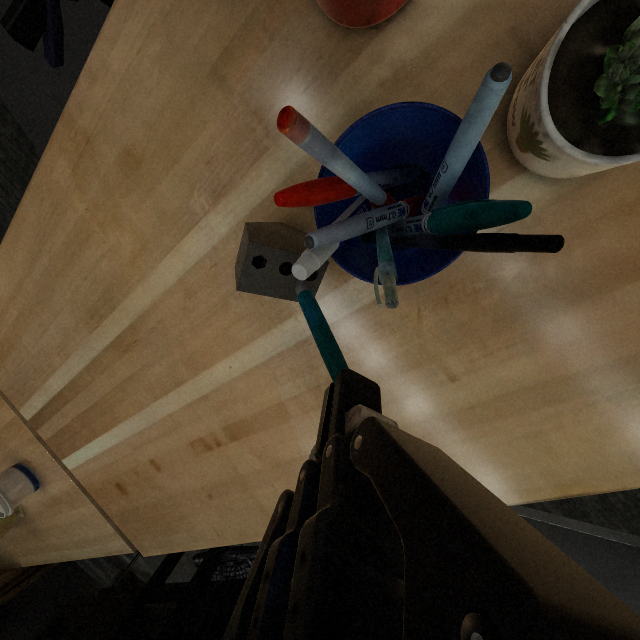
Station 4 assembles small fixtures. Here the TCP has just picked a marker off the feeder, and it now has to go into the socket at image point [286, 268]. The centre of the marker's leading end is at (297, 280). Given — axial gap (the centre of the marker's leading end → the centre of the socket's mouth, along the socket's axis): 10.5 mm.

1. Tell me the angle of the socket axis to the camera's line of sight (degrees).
28
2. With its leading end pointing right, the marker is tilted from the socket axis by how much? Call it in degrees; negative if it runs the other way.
-1
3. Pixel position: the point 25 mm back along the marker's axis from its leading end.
(310, 307)
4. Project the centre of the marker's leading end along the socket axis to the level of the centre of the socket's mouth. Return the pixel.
(294, 273)
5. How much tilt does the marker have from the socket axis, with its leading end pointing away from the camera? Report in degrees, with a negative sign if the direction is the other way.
-14
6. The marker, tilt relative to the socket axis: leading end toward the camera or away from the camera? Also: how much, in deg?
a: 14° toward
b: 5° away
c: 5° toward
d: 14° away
a
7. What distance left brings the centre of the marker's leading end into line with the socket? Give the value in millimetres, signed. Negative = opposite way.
4.1
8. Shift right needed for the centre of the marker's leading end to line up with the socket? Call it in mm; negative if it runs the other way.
-4.1
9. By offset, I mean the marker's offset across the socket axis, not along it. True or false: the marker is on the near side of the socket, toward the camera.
False
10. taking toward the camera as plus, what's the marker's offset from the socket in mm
-5.7 mm
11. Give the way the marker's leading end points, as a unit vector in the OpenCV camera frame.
[-0.35, -0.74, 0.58]
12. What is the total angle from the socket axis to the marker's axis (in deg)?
14
